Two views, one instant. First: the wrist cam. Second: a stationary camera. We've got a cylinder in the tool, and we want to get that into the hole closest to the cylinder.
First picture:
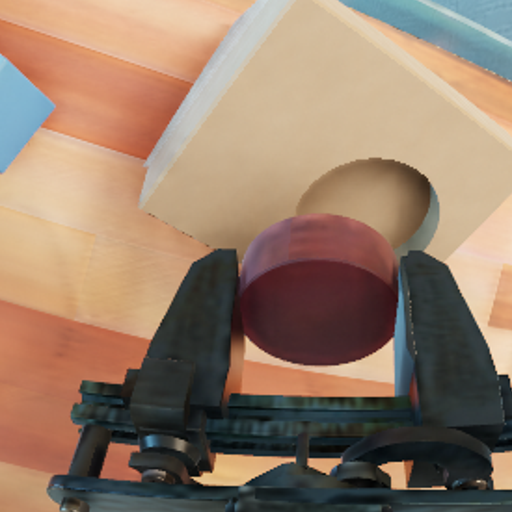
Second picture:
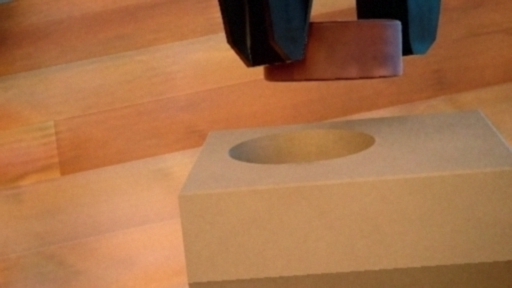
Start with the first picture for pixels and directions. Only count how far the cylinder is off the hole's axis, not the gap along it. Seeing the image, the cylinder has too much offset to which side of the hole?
The left
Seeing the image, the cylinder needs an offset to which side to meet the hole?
The right
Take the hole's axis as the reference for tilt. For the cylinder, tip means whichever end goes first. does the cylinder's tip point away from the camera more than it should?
no
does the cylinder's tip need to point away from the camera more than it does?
yes
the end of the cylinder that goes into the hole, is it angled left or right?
right
